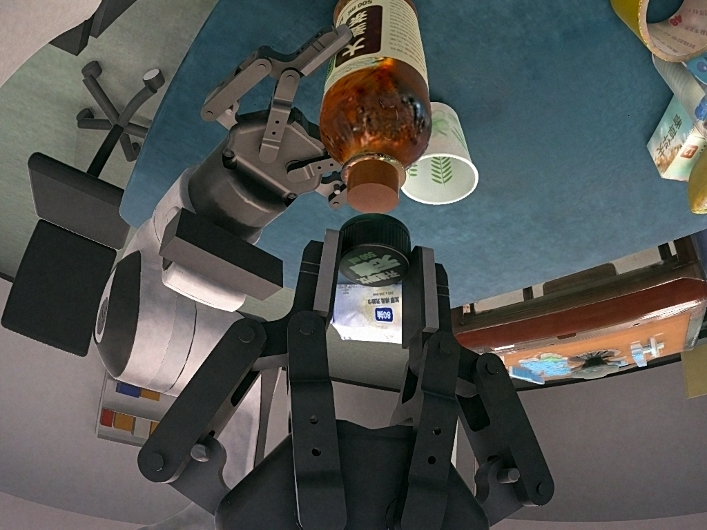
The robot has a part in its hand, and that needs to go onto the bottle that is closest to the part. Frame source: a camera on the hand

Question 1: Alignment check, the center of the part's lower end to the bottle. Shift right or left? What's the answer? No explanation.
left

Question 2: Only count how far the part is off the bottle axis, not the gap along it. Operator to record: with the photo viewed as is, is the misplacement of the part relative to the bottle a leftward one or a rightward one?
Rightward

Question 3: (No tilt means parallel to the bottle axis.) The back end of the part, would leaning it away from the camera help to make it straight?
Yes

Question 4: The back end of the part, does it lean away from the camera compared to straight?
No

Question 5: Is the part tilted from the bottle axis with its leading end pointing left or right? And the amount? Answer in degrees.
left, 1°

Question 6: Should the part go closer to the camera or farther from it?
Farther

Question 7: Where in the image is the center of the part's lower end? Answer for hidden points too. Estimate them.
(374, 237)

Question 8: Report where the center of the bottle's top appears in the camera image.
(372, 199)

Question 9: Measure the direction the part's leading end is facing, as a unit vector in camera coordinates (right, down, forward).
[0.07, -0.80, 0.59]

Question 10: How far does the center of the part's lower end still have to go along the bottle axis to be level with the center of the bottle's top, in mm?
24.5 mm

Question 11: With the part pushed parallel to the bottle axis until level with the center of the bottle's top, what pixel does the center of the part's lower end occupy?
(377, 192)

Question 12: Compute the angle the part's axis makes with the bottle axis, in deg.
10°
